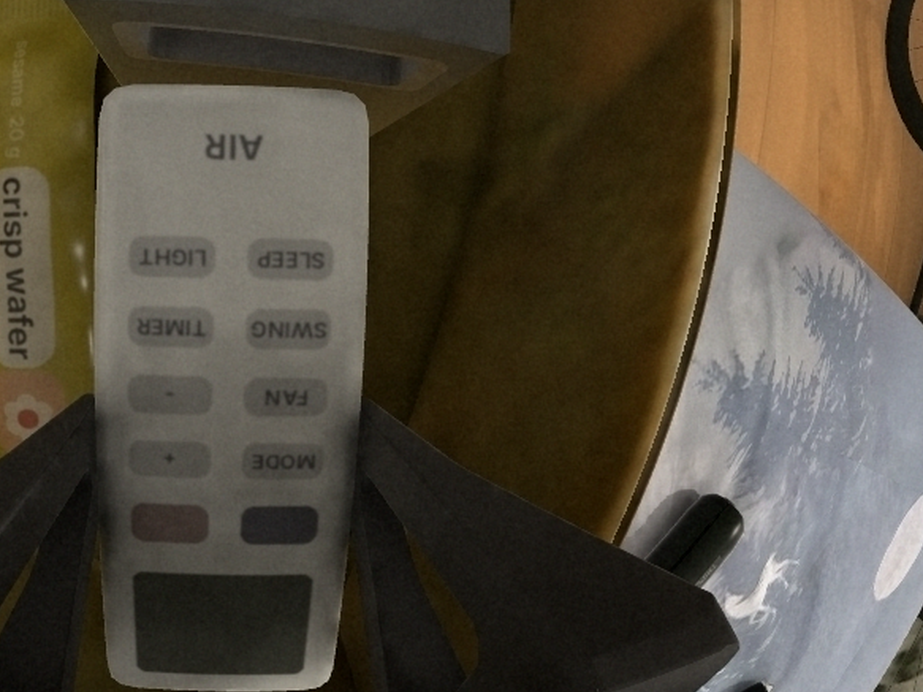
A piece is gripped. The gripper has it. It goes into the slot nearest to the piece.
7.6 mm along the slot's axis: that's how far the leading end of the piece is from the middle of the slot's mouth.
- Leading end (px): [234, 93]
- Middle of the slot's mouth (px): [278, 56]
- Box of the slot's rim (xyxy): [135, 25, 427, 87]
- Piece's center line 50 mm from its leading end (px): [228, 368]
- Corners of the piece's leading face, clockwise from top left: [108, 81], [361, 87], [343, 108], [123, 102]
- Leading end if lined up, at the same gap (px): [274, 95]
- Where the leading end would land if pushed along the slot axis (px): [238, 54]
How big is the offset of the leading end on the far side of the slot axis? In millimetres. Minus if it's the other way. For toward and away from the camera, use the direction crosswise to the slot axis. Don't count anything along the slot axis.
1.4
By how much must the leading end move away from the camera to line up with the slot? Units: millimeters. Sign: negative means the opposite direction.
-1.4
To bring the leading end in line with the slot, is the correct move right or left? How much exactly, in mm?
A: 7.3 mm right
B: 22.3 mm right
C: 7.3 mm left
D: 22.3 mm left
A
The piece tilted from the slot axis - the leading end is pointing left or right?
Left
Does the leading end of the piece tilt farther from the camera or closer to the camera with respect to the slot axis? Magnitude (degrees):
Farther, 1°
